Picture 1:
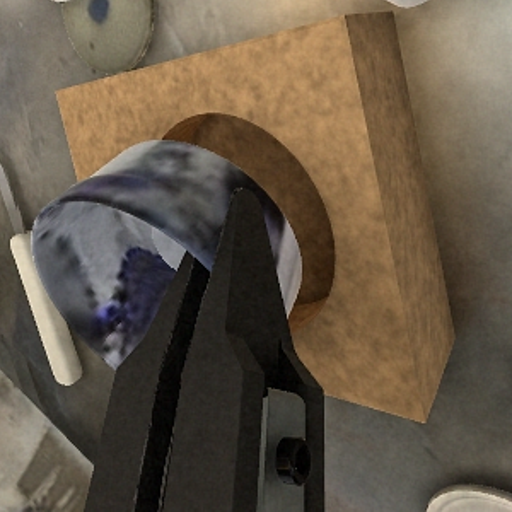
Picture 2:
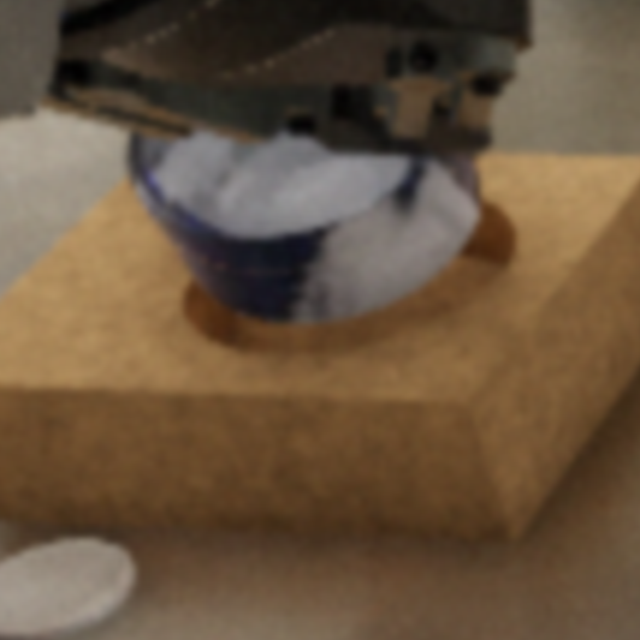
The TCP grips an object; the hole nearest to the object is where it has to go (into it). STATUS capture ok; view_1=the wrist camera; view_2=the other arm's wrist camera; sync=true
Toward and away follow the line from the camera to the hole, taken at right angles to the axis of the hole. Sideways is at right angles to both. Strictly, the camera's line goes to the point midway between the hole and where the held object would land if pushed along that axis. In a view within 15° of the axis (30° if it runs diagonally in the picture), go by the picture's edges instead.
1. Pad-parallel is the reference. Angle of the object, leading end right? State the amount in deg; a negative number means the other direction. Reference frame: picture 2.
1

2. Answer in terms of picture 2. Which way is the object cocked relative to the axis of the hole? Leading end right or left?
right

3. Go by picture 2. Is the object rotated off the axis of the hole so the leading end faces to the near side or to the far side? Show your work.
If it were straight, the object would be seen about 63° from end-on
It's seen about 48° from end-on
Its rear end leans 63 - 48 = 15° to the near side, so its leading end points to the far side
So: far side

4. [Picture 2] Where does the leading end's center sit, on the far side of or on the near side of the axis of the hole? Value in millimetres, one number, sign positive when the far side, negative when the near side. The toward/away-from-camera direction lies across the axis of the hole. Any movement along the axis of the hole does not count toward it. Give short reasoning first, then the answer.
Picture 2: leading end at (337, 222), hole at (351, 268)
Picture 1: leading end at (200, 231), hole at (227, 226)
Let g be the gap along the axis, d the offset away from picture 2's camera, and s the offset to the right in picture 2
s ≈ 0.2 mm
In picture 2 it looks 9.5 mm out along the axis: 0.89 g + 0.46 d = 9.5
In picture 1 it looks -3.0 mm across the axis (down is positive): -0.99 d - 0.14 s = -3.0
Solving: g = 9.1 mm, d = 3.0 mm
So: 3.0

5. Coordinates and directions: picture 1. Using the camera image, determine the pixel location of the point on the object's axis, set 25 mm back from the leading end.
(144, 304)

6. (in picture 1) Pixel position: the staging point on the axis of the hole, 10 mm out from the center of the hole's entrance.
(204, 241)

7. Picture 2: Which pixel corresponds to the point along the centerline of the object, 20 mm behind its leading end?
(303, 152)

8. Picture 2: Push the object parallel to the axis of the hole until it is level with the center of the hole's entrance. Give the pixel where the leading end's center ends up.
(350, 261)

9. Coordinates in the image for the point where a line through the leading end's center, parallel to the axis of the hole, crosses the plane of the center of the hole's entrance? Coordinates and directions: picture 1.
(221, 217)
